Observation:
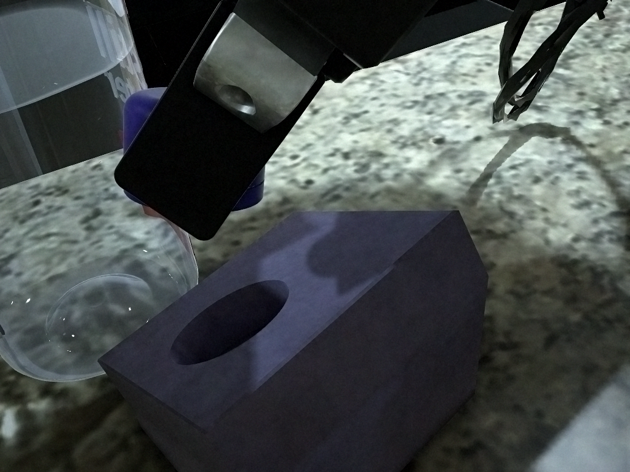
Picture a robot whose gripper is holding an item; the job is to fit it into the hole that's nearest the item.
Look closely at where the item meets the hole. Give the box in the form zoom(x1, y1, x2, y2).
zoom(110, 80, 450, 420)
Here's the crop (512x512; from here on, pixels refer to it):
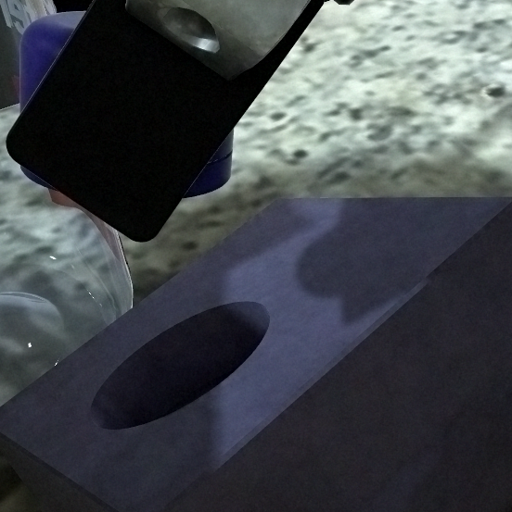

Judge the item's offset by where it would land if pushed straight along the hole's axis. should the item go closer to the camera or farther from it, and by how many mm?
farther from the camera, 6.9 mm

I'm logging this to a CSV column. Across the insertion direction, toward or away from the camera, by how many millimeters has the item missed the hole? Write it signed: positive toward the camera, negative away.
6.9

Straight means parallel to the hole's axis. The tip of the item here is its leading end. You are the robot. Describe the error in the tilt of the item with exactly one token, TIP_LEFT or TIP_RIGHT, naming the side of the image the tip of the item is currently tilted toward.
TIP_LEFT

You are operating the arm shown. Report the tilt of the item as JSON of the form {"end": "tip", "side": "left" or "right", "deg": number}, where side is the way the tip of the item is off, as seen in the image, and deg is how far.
{"end": "tip", "side": "left", "deg": 31}

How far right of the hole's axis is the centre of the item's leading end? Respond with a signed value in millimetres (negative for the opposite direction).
8.2

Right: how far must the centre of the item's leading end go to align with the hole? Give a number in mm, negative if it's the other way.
-8.2

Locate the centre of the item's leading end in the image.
x=127, y=169

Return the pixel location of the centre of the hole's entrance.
x=179, y=361

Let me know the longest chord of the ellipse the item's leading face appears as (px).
210

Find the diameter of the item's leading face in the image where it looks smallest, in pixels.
58

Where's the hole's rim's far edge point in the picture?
x=164, y=331

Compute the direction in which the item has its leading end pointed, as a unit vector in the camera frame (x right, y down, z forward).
[-0.09, 0.94, 0.33]

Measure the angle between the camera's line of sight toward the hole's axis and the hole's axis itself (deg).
69

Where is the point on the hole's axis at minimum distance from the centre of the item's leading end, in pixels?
x=73, y=191

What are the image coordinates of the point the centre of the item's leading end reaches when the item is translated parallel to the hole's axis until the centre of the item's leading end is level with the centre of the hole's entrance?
x=234, y=347
